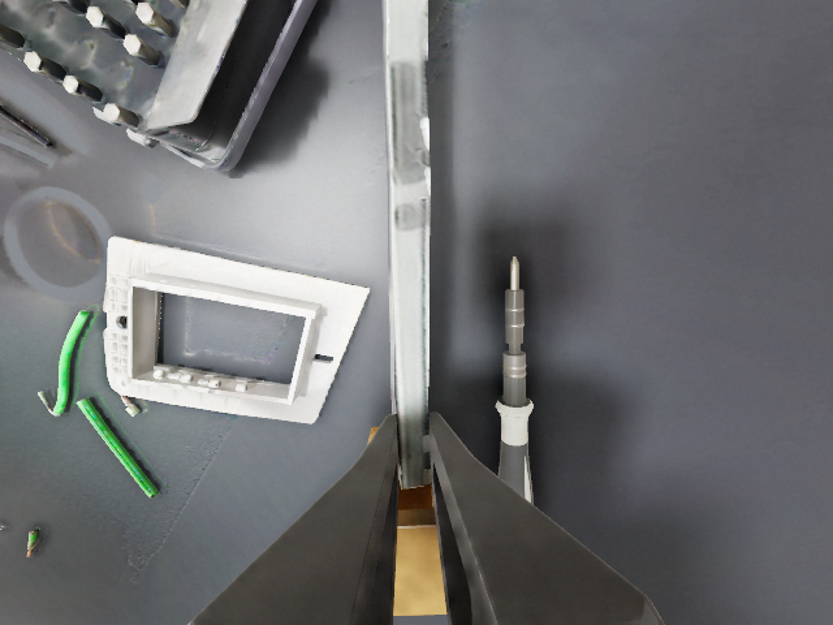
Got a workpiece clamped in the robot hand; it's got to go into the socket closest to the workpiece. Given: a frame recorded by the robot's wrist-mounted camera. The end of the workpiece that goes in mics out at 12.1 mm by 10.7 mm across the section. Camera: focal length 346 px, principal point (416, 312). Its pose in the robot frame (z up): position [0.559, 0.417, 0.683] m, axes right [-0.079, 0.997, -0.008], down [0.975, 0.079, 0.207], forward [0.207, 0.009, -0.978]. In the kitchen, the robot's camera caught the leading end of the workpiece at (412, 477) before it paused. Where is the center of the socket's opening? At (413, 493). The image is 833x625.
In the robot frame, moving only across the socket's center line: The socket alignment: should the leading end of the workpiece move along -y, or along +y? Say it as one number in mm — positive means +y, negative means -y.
0.2

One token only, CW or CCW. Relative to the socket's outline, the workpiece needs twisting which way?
CW

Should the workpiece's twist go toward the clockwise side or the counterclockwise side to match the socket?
clockwise

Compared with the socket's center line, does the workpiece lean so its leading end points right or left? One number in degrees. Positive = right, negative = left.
-1

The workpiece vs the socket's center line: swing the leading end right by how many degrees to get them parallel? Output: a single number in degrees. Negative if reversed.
1

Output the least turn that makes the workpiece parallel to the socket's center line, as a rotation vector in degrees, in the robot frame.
[0, 0, 1]

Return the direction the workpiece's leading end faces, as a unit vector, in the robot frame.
[0.99, 0.10, 0.01]

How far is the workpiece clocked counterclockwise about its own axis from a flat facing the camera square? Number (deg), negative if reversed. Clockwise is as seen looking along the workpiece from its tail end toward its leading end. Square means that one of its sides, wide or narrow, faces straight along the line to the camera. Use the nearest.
10

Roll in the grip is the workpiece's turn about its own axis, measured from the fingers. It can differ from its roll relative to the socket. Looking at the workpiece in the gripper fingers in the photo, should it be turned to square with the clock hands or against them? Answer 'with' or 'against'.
with

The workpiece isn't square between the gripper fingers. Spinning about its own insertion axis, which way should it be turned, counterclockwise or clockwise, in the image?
clockwise

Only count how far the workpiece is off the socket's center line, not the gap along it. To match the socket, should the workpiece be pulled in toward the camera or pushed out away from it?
Pulled in

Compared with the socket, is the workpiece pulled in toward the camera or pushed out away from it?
Pushed out

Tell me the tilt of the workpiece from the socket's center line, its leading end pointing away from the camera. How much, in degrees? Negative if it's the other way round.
0

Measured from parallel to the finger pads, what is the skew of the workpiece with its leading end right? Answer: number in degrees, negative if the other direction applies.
0

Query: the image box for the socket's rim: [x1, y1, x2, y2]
[393, 479, 433, 510]

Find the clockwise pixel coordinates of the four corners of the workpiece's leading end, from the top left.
(395, 469), (423, 464), (431, 486), (401, 492)

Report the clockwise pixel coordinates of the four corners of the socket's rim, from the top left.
(396, 480), (431, 479), (433, 508), (393, 510)

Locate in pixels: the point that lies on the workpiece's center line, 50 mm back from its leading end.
(409, 338)

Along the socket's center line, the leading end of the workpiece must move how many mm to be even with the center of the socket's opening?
2.9 mm

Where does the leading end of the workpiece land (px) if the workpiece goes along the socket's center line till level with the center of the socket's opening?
(413, 485)

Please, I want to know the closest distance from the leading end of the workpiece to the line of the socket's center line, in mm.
4.3 mm
